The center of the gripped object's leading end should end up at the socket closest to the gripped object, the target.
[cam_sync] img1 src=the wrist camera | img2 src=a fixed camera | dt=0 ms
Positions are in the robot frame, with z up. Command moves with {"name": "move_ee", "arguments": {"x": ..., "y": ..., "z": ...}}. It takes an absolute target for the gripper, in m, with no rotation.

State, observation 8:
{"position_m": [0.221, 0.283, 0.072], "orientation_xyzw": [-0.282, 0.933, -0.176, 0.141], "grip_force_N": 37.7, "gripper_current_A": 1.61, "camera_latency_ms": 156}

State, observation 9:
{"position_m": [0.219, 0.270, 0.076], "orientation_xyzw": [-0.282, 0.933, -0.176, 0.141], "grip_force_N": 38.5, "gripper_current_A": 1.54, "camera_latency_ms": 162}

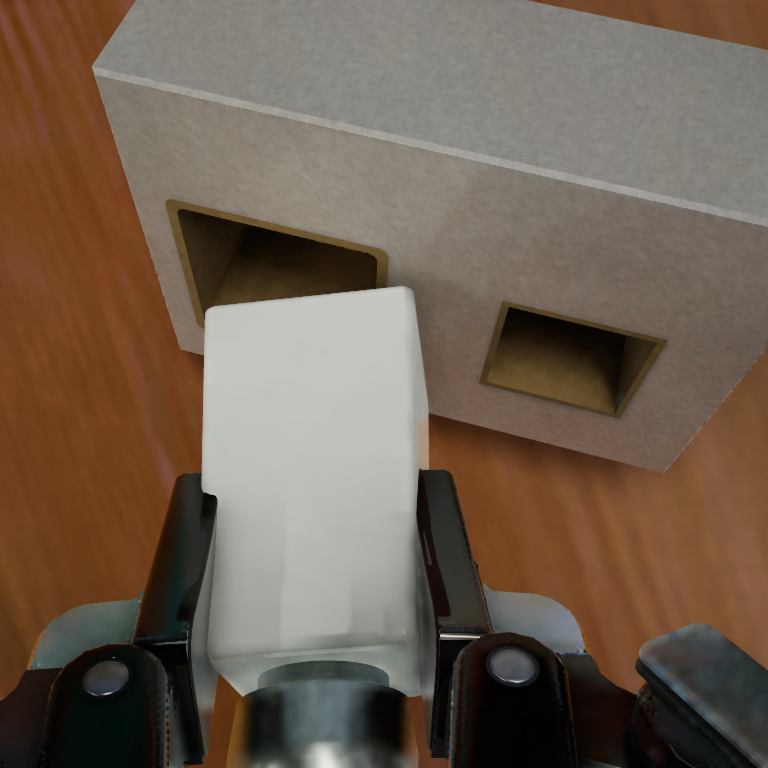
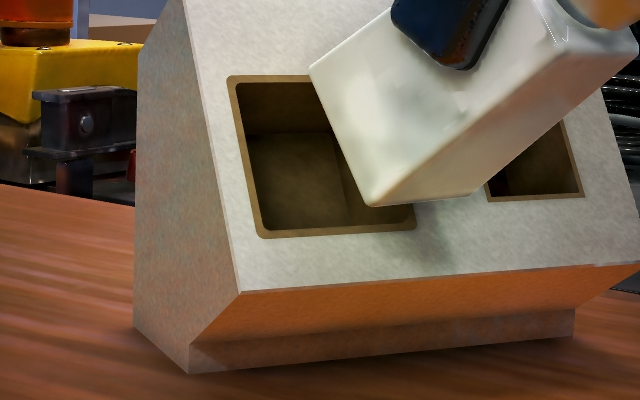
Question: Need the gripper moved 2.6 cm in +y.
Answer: {"name": "move_ee", "arguments": {"x": 0.219, "y": 0.296, "z": 0.076}}
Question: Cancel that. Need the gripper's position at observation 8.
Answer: [0.221, 0.283, 0.072]
